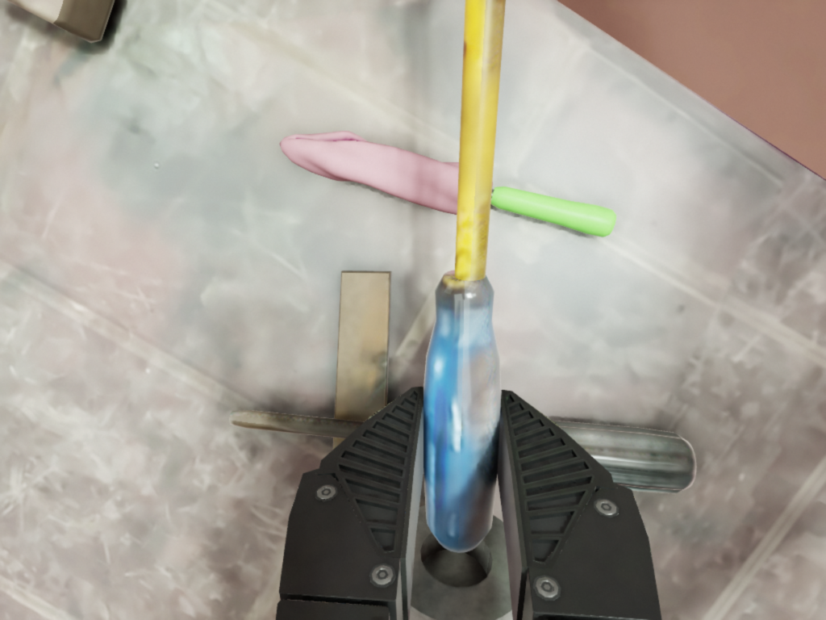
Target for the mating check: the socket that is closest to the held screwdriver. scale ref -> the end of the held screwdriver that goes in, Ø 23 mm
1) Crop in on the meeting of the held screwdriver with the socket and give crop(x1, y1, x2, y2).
crop(290, 300, 610, 620)
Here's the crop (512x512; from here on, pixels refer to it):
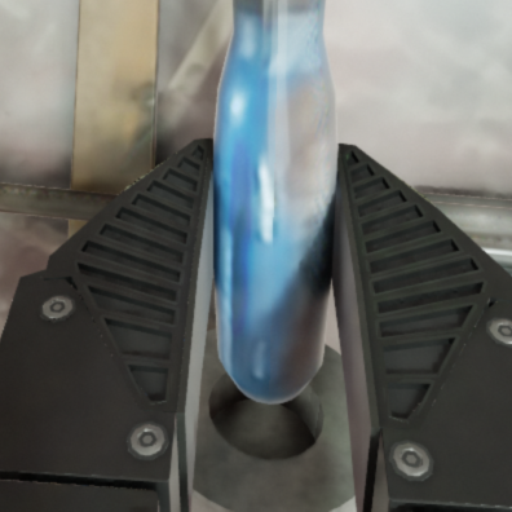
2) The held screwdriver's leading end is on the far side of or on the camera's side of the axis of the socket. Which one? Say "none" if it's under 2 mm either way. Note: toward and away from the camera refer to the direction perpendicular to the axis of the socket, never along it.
Far side
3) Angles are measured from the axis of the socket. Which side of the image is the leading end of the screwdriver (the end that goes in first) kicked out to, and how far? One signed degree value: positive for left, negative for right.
-4°
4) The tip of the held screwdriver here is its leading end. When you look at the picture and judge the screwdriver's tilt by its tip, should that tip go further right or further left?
The tip should go further left.
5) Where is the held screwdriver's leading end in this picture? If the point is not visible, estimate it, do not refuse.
[269, 379]
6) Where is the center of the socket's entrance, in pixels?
[266, 408]
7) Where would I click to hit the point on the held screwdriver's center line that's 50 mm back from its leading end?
[276, 187]
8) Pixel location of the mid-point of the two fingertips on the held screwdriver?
[273, 196]
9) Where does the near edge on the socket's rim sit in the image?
[259, 458]
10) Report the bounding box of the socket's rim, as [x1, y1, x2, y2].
[208, 363, 324, 459]
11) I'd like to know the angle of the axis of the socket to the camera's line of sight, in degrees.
42 degrees
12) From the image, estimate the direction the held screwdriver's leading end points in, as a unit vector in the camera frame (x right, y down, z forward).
[0.01, 0.93, 0.36]
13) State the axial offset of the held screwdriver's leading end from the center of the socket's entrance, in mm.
5.1 mm
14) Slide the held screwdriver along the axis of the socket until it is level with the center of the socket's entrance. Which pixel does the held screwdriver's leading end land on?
[267, 396]
